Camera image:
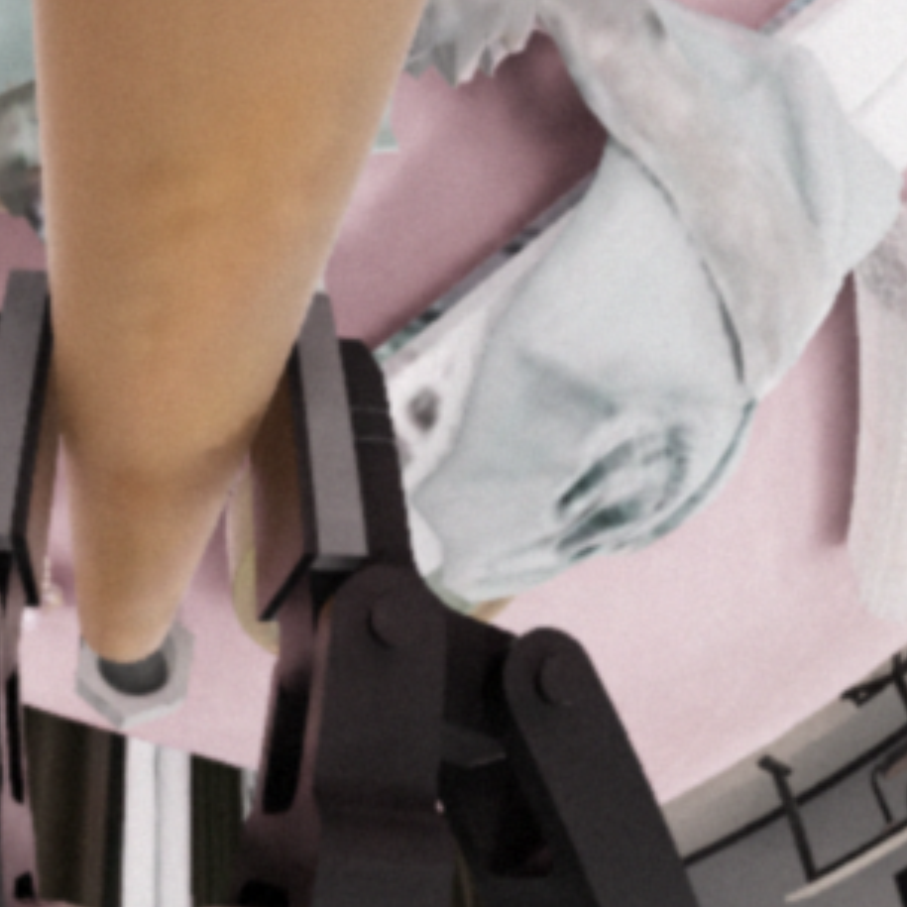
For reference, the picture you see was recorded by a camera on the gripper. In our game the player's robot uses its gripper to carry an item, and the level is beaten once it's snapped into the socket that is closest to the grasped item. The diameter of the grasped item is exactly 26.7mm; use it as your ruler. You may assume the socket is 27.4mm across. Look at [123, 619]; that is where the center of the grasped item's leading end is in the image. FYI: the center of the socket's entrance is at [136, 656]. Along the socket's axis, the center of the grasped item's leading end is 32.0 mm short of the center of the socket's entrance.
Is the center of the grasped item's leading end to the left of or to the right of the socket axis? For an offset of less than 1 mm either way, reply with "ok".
left
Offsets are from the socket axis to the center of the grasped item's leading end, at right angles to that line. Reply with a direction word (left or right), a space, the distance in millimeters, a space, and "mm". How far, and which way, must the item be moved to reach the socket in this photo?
right 6 mm
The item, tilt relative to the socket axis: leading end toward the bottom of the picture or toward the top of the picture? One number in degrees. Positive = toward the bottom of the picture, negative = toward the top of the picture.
-3
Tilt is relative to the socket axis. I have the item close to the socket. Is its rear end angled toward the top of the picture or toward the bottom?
Bottom
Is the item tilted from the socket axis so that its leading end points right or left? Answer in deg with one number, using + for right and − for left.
1
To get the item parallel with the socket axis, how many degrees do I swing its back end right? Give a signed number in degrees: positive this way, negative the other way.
1
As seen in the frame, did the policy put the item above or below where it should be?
Above
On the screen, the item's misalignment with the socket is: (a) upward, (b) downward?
(a) upward
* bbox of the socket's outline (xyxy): [96, 617, 176, 695]
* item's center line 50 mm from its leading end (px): [131, 571]
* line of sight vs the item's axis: 13°
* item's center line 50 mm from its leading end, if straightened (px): [135, 559]
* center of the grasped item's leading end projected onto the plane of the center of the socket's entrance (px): [118, 645]
